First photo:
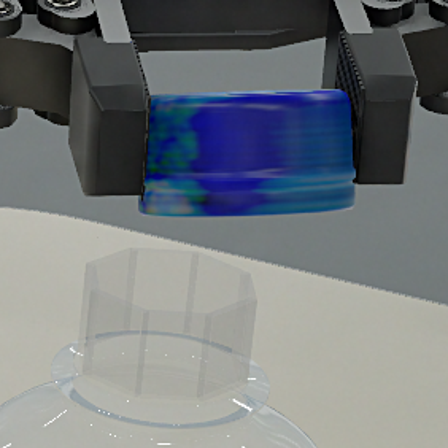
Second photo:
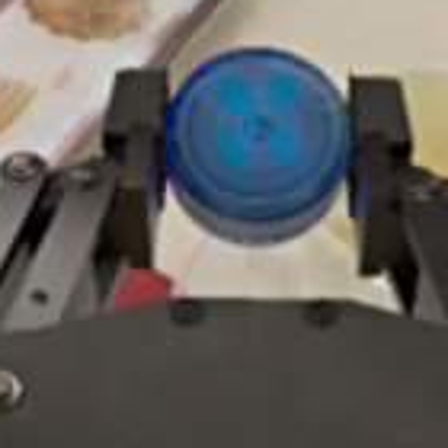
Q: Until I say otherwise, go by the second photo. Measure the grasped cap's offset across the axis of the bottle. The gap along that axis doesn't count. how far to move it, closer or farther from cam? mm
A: closer, 2.2 mm

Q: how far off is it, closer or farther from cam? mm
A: farther, 2.2 mm

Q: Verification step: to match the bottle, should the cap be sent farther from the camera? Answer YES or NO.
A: NO

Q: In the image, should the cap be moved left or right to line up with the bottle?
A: Right

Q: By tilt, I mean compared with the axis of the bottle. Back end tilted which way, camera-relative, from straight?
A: Toward the camera.

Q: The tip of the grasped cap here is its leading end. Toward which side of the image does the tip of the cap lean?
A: Left

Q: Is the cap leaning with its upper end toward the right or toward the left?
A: Its upper end is leaning toward the right.
